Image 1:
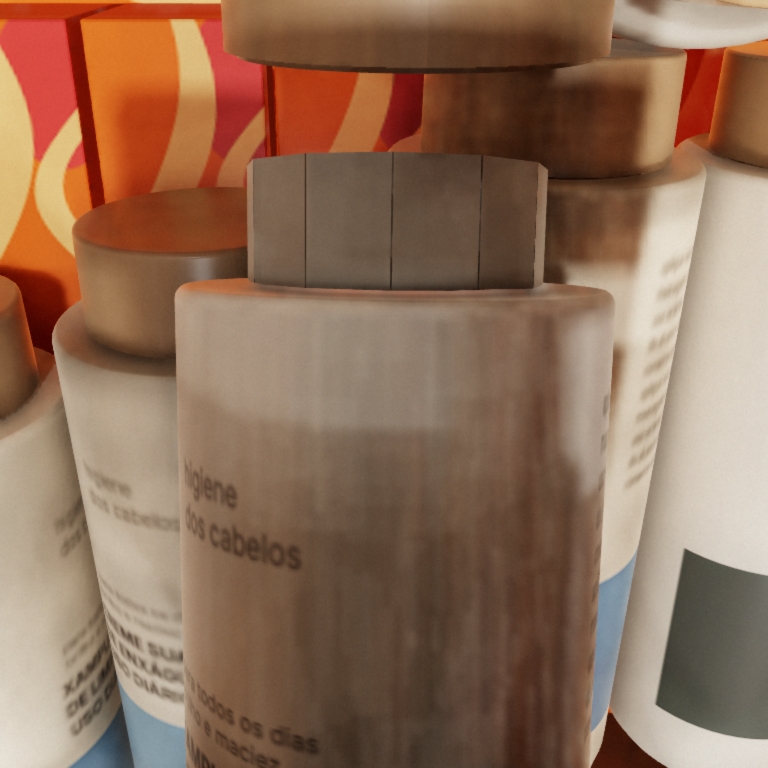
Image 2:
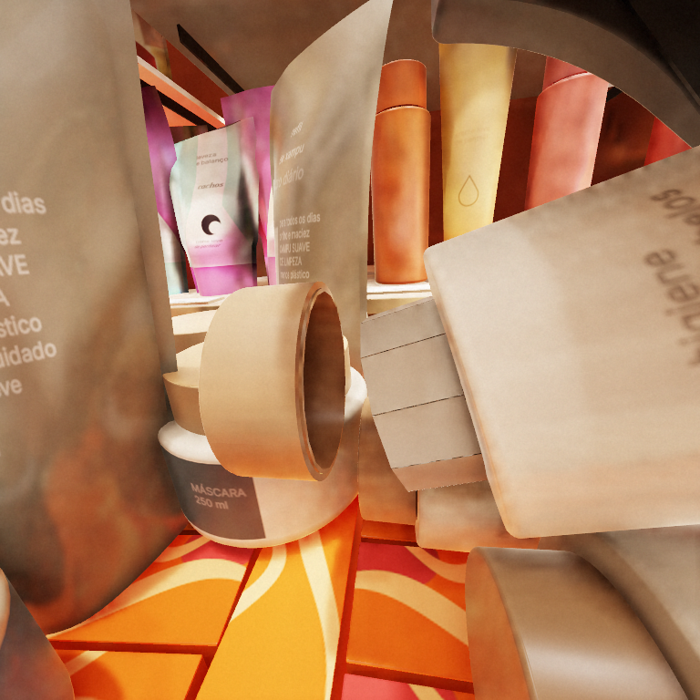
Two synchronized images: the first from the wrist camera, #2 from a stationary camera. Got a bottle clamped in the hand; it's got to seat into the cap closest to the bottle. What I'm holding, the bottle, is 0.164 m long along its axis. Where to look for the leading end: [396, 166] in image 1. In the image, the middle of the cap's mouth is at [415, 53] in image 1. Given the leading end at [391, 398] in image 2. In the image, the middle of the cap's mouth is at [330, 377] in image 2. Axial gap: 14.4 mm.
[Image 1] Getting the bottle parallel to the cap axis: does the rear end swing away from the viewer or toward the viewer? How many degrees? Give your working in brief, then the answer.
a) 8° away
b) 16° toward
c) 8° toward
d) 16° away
Leading end at [396, 166]
50 mm back along its center line: [390, 528]
If it were straight, that would be at [393, 486]
The difference has a component of 53.1 px toward the viewer
At about 3.76 px/mm, that's 53.1 / 3.76 = 14.1 mm
Its rear end leans asin(14.1 / 50) = 16° that way, so its leading end points away from the viewer
Answer: d

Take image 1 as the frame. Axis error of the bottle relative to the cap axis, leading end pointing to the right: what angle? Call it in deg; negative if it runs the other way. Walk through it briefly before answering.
Leading end at [396, 166]
50 mm back along its center line: [390, 528]
If it were straight, that would be at [393, 486]
The difference has a component of 1.6 px to the left
At about 6.67 px/mm, that's 1.6 / 6.67 = 0.2 mm
Its rear end leans asin(0.2 / 50) = 0° that way
Answer: 0

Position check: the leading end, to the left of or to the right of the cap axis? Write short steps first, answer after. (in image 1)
Leading end at [396, 166], cap at [415, 53]
Gap along the axis ≈ 14.4 mm
Pushed straight in, it lands at [397, 50]
Its miss has a component of 18.1 px to the left
Scale that way ≈ 8.14 px/mm
Offset = 18.1 / 8.14 = 2.2 mm
Answer: Left

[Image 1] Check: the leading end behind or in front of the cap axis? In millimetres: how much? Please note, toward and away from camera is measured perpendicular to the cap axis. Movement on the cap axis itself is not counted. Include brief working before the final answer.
Image 1: leading end at [396, 166], cap at [415, 53]
Image 2: leading end at [391, 398], cap at [330, 377]
Let g be the gap along the axis, d the offset away from image 1's camera, and s the offset to the right in image 1
s ≈ -2.2 mm
In image 1 it looks 14.0 mm out along the axis: 1.0 g - 0.09 d = 14.0
In image 2 it looks 4.8 mm across the axis (down is positive): 0.84 d - 0.54 s = 4.8
Solving: g = 14.4 mm, d = 4.3 mm
Answer: Behind, 4.3 mm
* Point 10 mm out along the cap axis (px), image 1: [414, 138]
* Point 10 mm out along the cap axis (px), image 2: [371, 377]
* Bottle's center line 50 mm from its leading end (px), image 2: [650, 336]
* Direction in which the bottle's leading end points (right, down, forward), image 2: [-0.92, 0.27, 0.29]
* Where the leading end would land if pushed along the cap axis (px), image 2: [330, 398]
